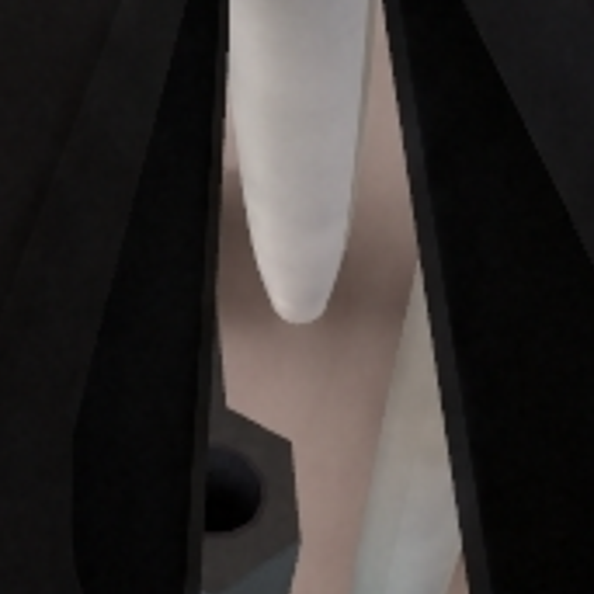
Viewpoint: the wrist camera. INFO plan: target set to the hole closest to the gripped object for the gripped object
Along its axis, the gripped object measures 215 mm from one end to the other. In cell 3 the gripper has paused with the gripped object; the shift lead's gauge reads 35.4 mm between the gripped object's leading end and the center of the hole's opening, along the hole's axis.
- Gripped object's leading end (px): (299, 303)
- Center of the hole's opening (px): (211, 489)
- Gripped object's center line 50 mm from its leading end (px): (297, 111)
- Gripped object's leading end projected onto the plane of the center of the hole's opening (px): (260, 493)
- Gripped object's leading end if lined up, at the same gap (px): (247, 297)
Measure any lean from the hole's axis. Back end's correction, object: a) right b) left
a
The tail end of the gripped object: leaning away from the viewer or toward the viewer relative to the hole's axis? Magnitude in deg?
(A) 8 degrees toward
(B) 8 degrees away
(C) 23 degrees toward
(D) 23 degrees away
C
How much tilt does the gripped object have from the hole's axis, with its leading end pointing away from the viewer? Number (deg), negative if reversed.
23
